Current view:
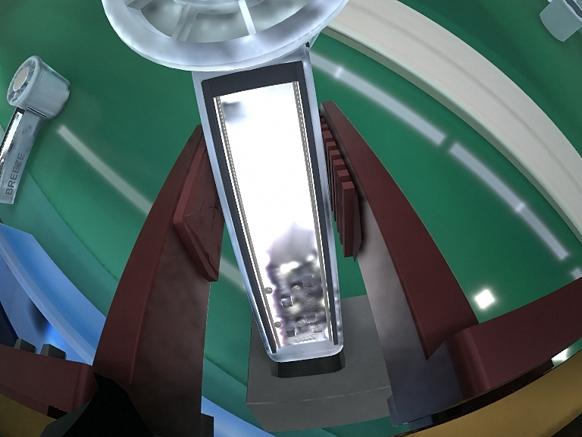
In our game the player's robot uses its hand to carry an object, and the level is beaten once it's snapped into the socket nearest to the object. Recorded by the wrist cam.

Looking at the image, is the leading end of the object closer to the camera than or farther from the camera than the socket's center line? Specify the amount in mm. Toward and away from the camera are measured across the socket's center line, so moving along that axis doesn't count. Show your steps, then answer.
Leading end at (304, 330), socket at (305, 342)
Gap along the axis ≈ 4.7 mm
Pushed straight in, it lands at (305, 336)
Its miss has a component of 6.0 px farther from the camera
Scale that way ≈ 1.82 px/mm
Offset = 6.0 / 1.82 = 3.3 mm
Final answer: farther, 3.3 mm
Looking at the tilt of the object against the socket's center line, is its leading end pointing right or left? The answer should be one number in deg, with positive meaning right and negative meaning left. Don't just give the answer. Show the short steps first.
Leading end at (304, 330)
50 mm back along its center line: (283, 225)
If it were straight, that would be at (289, 232)
The difference has a component of 4.3 px left
At about 3.1 px/mm, that's 4.3 / 3.1 = 1.4 mm
Its tail end leans asin(1.4 / 50) = 2° that way, so its leading end points right
Final answer: +2
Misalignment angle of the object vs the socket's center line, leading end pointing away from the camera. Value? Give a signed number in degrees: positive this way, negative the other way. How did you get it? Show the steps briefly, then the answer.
Leading end at (304, 330)
50 mm back along its center line: (283, 225)
If it were straight, that would be at (289, 232)
The difference has a component of 8.3 px farther from the camera
At about 1.61 px/mm, that's 8.3 / 1.61 = 5.2 mm
Its tail end leans asin(5.2 / 50) = 6° that way, so its leading end points closer to the camera
Final answer: -6
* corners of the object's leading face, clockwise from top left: (270, 310), (333, 301), (345, 354), (268, 364)
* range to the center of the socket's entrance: 12.3 cm
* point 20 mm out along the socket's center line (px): (300, 313)
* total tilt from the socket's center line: 6°
